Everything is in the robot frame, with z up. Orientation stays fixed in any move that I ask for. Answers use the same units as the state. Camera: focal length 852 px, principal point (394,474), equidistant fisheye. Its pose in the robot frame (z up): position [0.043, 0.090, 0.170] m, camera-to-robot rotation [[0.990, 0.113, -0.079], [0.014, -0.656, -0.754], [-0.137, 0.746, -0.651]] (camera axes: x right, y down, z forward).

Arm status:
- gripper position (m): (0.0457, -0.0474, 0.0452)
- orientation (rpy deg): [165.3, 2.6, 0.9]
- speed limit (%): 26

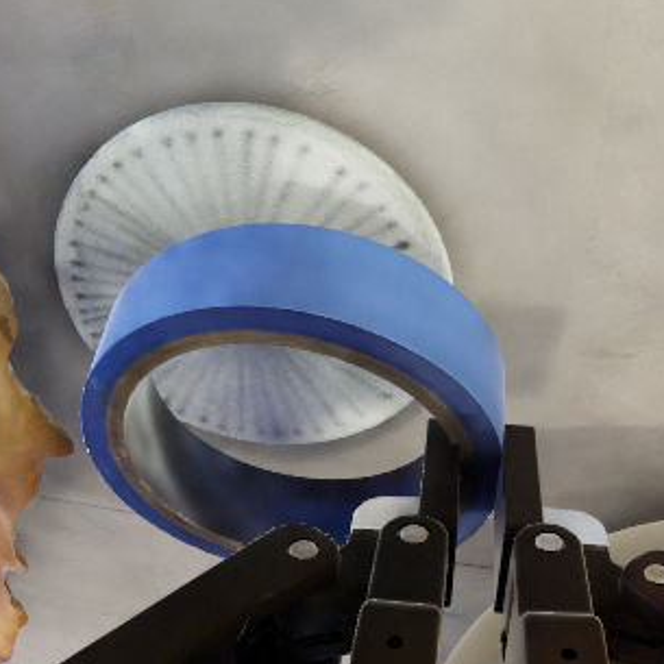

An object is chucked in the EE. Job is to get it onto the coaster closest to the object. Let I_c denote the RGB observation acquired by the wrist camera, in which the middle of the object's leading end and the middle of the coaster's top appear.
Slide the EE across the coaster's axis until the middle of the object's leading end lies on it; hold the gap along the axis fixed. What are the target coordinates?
(0.0259, -0.0418, 0.0452)
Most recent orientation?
[165.3, 2.6, 0.9]
